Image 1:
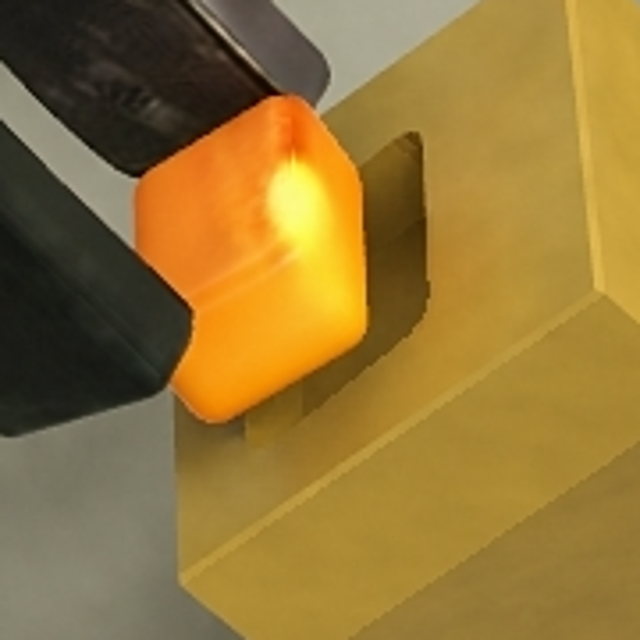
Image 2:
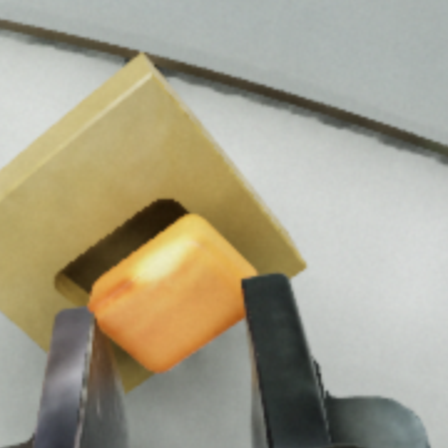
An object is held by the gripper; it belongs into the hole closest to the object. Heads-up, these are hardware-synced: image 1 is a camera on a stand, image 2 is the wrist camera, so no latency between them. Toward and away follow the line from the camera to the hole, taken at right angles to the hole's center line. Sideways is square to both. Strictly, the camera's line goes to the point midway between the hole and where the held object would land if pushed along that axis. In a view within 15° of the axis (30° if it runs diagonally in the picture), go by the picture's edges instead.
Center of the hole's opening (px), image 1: (334, 289)
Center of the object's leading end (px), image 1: (292, 308)
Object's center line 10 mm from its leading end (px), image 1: (225, 227)
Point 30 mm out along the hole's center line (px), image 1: (79, 69)
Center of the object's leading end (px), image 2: (173, 277)
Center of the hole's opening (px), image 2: (146, 273)
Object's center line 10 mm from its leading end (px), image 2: (176, 302)
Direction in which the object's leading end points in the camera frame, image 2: [0.01, -0.43, 0.90]
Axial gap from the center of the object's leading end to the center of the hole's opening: 3.1 mm
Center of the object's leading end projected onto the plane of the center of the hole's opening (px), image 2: (170, 267)
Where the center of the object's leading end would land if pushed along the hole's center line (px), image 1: (319, 330)

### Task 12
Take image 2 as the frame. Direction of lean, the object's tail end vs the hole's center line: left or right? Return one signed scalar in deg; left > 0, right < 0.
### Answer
3

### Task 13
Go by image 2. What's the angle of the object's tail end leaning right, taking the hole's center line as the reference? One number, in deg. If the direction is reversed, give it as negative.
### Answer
-3

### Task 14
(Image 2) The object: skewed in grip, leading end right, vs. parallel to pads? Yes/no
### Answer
No

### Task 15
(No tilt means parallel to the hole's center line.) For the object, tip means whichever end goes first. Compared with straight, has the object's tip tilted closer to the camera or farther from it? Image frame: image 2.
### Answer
Farther from the camera.

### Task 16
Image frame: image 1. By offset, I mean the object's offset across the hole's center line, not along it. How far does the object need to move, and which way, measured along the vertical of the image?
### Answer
3.3 mm toward the top

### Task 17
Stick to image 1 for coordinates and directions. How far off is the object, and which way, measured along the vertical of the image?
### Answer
3.3 mm toward the bottom

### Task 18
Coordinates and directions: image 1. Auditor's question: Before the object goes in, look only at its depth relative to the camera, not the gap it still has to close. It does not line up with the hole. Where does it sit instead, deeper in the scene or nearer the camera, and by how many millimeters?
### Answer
Nearer the camera, 2.4 mm

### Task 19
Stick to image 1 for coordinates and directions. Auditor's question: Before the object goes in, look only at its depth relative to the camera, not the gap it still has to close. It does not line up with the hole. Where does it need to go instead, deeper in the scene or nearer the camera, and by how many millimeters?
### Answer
Deeper in the scene, 2.4 mm
